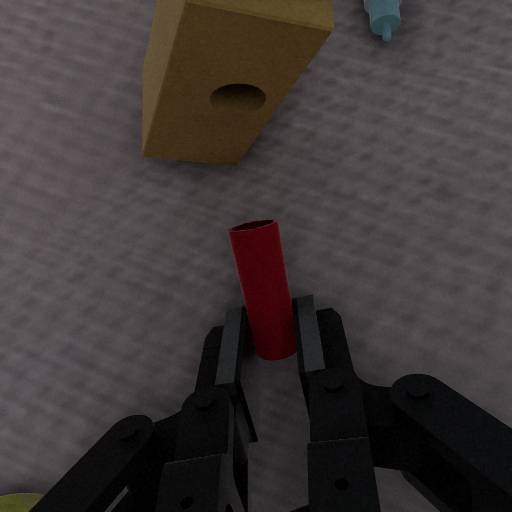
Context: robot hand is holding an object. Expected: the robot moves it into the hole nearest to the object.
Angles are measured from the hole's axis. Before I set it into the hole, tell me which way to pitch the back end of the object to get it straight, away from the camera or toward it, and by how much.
Toward the camera by 26°
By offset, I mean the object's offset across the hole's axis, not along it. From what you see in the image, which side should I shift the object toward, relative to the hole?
The left
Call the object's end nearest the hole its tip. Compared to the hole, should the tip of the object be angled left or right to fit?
Right.
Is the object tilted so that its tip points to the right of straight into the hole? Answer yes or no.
no
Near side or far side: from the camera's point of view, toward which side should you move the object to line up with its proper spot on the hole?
Near side
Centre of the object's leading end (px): [252, 225]
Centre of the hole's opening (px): [238, 99]
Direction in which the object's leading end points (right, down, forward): [-0.20, -0.96, -0.21]
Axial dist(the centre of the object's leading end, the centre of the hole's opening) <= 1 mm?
No
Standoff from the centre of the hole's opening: 37.0 mm
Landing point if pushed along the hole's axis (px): [247, 111]
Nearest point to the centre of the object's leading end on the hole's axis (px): [242, 218]
